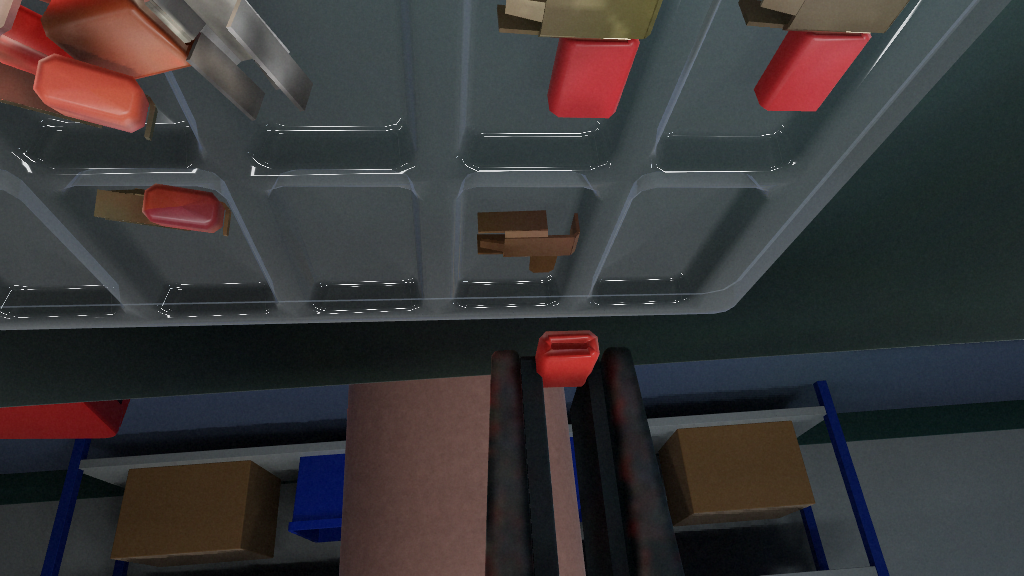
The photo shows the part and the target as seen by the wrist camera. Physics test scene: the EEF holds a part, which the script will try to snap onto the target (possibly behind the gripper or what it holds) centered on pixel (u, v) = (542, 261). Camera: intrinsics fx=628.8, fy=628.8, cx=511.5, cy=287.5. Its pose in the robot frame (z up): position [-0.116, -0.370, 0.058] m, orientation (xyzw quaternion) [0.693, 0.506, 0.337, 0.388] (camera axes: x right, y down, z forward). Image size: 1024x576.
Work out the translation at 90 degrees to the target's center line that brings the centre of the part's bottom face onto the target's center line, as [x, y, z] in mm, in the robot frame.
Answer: [6.0, -2.5, 0.0]
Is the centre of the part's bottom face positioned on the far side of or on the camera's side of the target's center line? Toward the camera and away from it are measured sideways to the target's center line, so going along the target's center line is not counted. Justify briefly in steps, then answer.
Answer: Leading end at [563, 346], target at [542, 261]
Gap along the axis ≈ 18.2 mm
Pushed straight on, it lands at [550, 239]
Its miss has a component of 20.3 px towards the camera
Scale that way ≈ 3.19 px/mm
Offset = 20.3 / 3.19 = 6.4 mm
Answer: camera's side
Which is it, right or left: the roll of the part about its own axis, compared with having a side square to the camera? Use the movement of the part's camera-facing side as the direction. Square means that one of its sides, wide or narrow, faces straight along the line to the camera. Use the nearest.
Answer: right
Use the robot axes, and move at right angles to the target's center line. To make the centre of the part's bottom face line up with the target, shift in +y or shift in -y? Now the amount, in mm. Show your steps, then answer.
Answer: Move right ≈ -1.6 mm, along [0.15, 0.99, 0.00]
Move away from the camera ≈ 6.3 mm, along [0.99, -0.15, 0.00]
y: -1.6 × 0.99 + 6.3 × -0.15 = -2.5 mm
Answer: -y, 2.5 mm
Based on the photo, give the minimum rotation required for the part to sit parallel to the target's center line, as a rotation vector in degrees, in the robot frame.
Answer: [-1, 0, 0]
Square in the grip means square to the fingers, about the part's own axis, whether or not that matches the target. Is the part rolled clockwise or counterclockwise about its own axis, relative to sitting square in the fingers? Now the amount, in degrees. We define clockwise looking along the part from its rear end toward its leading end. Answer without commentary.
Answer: clockwise, 1°
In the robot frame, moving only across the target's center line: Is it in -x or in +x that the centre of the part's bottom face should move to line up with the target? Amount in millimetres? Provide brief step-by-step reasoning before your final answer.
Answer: Move right ≈ -1.6 mm, along [0.15, 0.99, 0.00]
Move away from the camera ≈ 6.3 mm, along [0.99, -0.15, 0.00]
x: -1.6 × 0.15 + 6.3 × 0.99 = 6.0 mm
Answer: +x, 6.0 mm
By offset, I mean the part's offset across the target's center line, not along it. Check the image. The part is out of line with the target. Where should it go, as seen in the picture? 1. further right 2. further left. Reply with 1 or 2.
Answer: 2
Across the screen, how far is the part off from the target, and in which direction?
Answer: 1.6 mm to the right
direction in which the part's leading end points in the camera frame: [-0.05, -0.88, 0.47]
